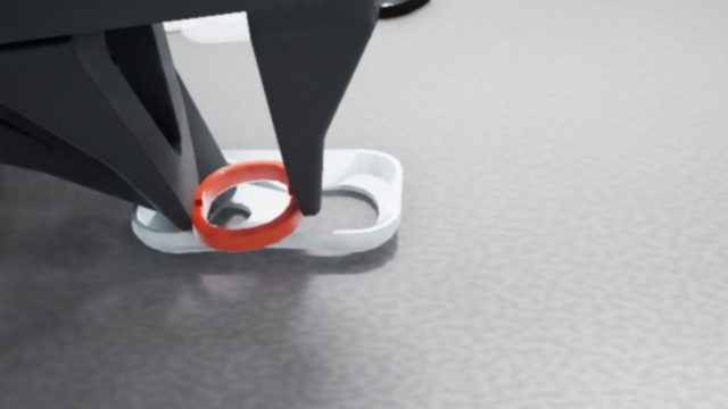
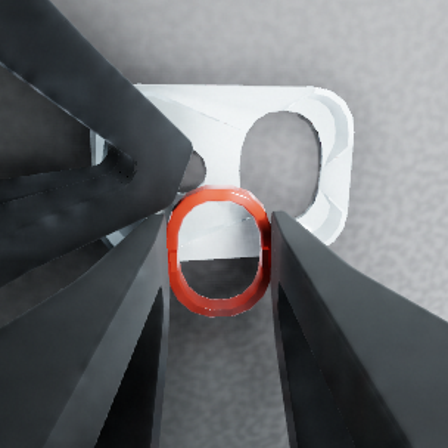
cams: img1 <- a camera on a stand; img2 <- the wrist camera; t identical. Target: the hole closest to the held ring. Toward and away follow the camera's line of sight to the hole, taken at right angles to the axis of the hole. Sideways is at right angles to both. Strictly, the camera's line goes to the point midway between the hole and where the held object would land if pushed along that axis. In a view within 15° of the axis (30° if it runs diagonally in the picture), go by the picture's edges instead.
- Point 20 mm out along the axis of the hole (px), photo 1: (264, 101)
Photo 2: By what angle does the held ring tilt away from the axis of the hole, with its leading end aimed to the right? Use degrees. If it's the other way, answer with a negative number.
7.4
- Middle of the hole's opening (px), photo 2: (228, 176)
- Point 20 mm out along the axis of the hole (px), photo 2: (245, 204)
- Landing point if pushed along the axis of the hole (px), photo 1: (251, 227)
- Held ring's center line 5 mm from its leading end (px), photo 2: (219, 259)
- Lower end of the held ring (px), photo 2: (219, 248)
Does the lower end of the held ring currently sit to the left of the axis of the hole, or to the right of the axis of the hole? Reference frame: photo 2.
Left
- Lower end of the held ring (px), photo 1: (250, 213)
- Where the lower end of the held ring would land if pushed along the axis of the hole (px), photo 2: (217, 243)
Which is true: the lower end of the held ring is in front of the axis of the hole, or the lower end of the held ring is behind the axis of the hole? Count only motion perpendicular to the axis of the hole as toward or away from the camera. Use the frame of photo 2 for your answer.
Behind
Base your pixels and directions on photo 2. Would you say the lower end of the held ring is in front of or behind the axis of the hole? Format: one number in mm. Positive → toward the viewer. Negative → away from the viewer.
-12.6
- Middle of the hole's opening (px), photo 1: (269, 191)
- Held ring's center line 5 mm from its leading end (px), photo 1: (245, 190)
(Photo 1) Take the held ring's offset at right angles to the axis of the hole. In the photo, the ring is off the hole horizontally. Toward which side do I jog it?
The right side
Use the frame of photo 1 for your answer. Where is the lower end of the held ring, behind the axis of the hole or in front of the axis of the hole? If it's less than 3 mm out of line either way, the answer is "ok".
In front
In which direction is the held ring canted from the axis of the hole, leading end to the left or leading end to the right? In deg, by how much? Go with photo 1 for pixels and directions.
Right, 7.1 deg
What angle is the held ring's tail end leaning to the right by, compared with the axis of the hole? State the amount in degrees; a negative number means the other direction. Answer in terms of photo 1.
-7.1
